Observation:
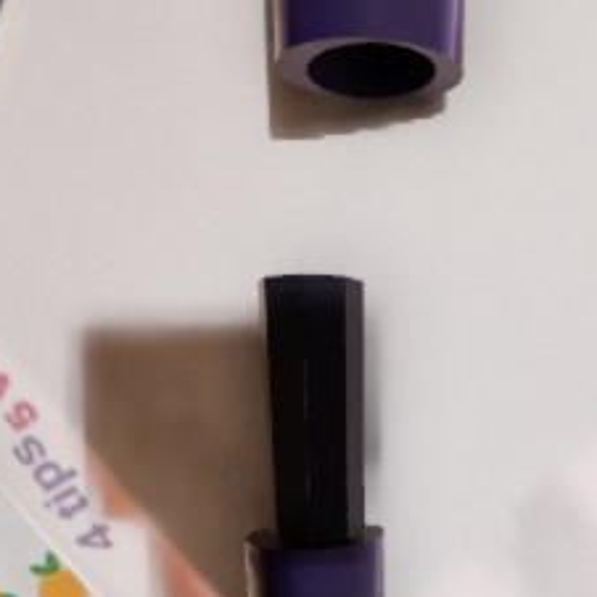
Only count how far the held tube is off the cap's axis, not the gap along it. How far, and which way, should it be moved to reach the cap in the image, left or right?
8 mm right
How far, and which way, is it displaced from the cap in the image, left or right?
8 mm left
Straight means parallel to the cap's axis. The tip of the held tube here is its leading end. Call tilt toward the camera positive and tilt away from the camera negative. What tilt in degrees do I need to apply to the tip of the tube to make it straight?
+2°
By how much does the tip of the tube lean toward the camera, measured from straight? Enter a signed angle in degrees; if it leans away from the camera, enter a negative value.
-2°
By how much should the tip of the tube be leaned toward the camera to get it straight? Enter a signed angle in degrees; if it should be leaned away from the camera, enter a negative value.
2°
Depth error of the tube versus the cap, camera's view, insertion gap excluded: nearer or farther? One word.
farther
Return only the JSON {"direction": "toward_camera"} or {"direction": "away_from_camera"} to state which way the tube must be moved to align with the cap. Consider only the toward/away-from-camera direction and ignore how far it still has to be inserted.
{"direction": "toward_camera"}
